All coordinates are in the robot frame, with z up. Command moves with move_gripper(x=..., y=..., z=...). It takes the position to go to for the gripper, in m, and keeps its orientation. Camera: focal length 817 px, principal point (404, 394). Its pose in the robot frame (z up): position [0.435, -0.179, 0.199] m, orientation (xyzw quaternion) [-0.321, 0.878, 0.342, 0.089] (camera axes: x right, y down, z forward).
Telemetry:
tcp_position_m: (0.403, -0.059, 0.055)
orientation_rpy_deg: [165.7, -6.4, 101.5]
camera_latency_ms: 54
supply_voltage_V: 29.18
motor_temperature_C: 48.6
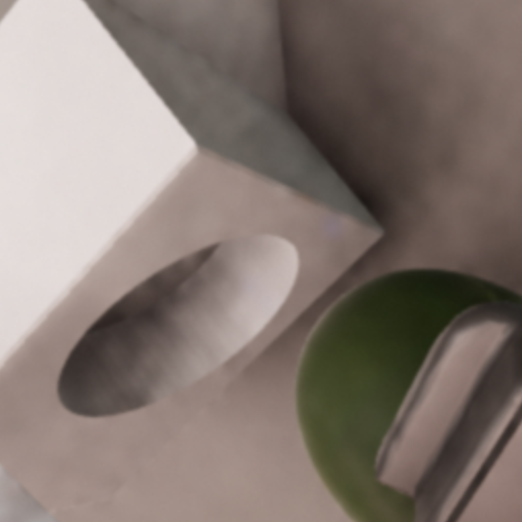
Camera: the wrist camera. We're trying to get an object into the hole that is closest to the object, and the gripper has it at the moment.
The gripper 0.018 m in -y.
move_gripper(x=0.403, y=-0.077, z=0.055)

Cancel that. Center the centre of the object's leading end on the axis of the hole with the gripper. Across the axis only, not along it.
move_gripper(x=0.411, y=-0.044, z=0.077)

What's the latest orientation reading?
[165.7, -6.4, 101.5]
